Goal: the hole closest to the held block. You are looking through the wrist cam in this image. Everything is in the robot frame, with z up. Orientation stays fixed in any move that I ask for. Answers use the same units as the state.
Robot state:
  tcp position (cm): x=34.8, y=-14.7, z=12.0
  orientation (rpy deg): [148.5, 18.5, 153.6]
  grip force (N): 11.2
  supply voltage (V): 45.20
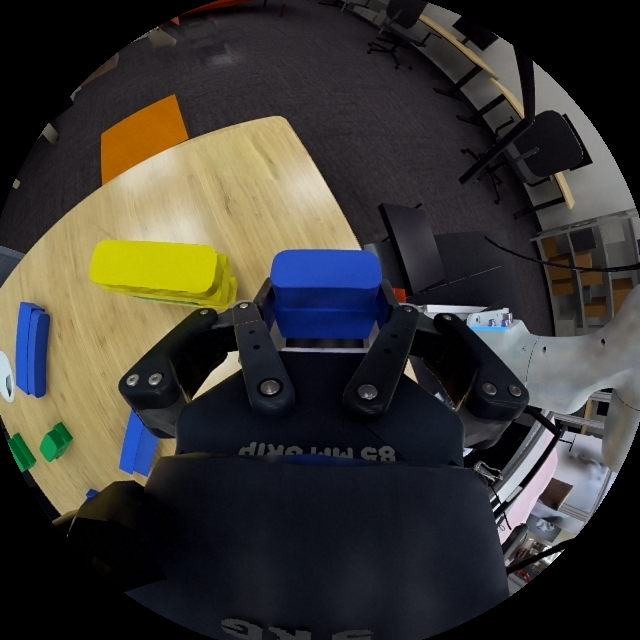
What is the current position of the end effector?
x=34.8, y=-14.7, z=12.0
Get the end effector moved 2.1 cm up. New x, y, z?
x=34.8, y=-14.7, z=14.1
